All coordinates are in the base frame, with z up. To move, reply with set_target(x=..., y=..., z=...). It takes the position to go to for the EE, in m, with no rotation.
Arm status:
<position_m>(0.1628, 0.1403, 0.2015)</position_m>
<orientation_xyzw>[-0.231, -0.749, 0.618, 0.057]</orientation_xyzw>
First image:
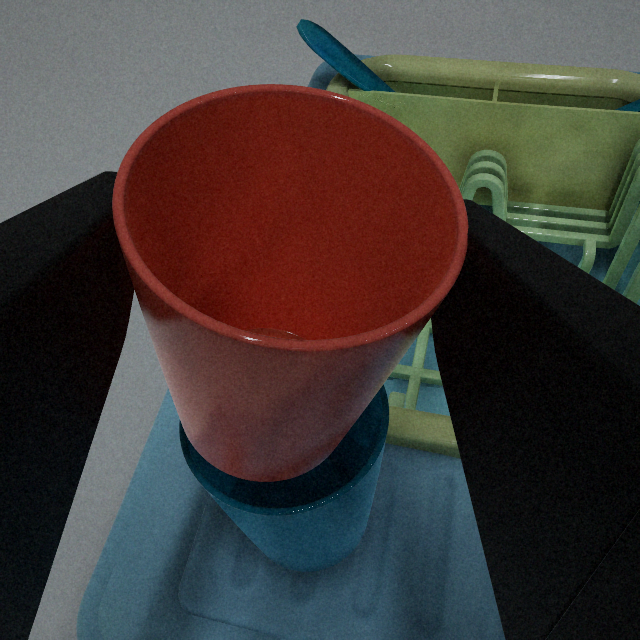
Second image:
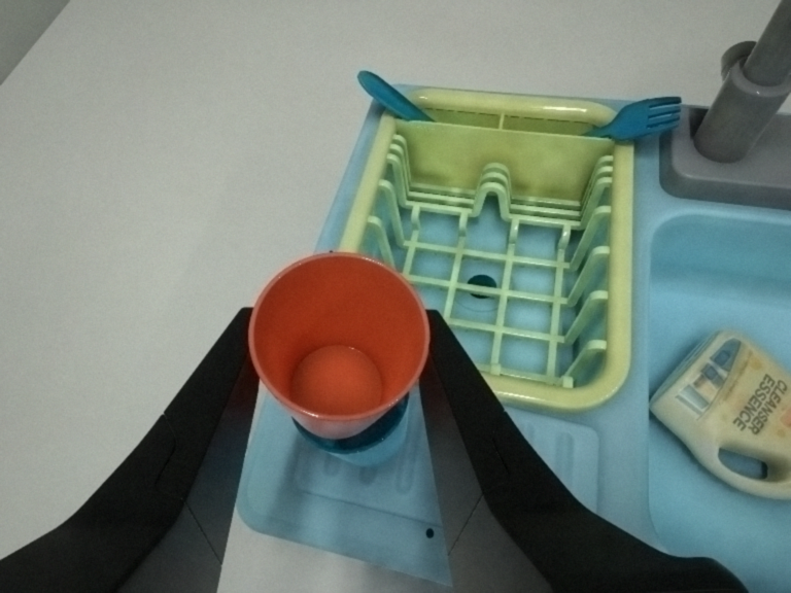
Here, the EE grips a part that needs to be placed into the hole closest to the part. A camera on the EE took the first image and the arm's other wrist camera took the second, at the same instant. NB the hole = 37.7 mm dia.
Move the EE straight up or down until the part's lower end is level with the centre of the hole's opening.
set_target(x=0.1628, y=0.1403, z=0.1940)
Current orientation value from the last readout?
[-0.231, -0.749, 0.618, 0.057]
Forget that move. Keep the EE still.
set_target(x=0.1628, y=0.1403, z=0.2015)
